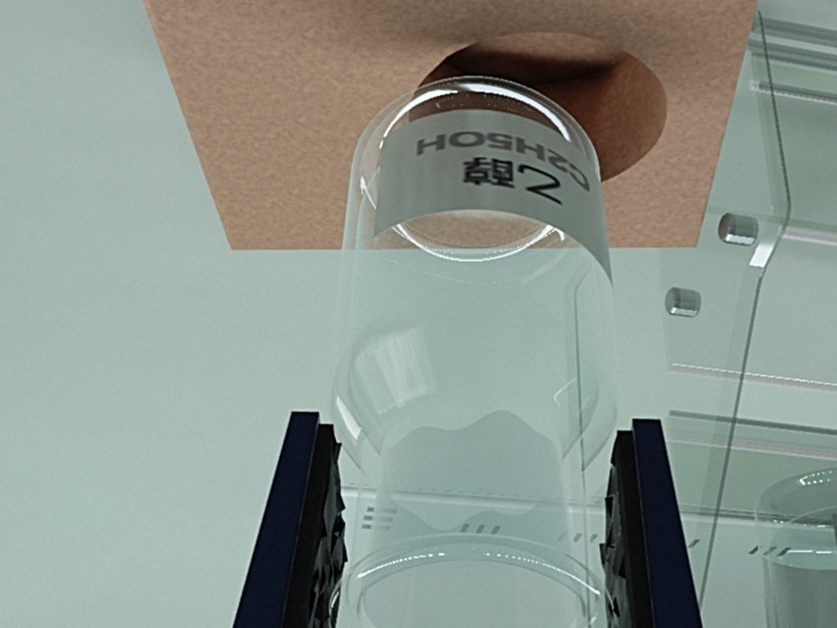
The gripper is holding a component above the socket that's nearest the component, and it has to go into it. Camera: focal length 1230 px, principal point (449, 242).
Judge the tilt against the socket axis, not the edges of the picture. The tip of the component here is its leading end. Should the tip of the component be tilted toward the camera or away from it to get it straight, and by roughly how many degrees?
Toward the camera, 15°
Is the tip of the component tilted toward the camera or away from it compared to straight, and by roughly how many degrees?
Away from the camera, 15°
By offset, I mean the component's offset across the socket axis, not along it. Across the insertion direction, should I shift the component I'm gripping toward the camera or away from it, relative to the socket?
I should shift it toward the camera.
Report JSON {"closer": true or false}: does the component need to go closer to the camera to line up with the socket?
{"closer": true}
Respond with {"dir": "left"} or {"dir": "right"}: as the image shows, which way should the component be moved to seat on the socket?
{"dir": "right"}
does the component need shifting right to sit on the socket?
yes
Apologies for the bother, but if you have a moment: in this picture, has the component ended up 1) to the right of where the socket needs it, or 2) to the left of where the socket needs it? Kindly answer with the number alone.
2
